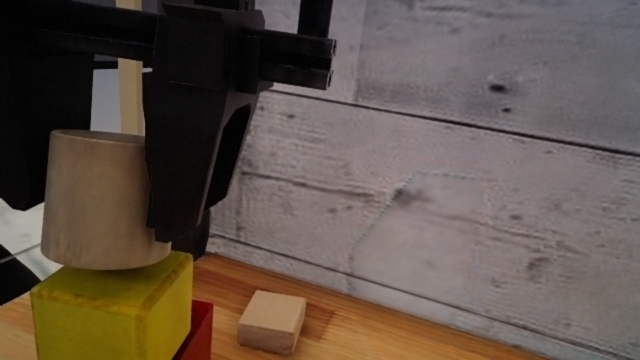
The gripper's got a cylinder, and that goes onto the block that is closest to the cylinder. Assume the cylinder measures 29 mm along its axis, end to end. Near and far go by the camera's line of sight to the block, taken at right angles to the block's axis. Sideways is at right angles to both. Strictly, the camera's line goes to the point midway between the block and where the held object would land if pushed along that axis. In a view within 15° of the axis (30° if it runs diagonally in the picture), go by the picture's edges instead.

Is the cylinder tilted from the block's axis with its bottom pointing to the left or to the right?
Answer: left

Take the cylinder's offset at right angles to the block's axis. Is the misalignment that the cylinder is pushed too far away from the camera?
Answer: No

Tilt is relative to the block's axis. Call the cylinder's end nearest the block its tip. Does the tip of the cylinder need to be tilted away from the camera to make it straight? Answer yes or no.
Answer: yes

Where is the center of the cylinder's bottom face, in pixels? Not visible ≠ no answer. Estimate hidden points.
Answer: [109, 249]

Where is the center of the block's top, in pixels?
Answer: [119, 267]

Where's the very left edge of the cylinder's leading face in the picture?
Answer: [40, 249]

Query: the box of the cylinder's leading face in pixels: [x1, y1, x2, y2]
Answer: [40, 232, 170, 271]

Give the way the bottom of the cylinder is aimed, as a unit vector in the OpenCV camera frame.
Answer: [-0.17, 0.98, 0.12]

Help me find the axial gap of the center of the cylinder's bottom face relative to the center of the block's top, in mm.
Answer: 6.9

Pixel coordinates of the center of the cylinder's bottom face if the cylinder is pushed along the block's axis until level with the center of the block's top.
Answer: [110, 272]

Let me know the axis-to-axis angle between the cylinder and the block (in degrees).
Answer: 13
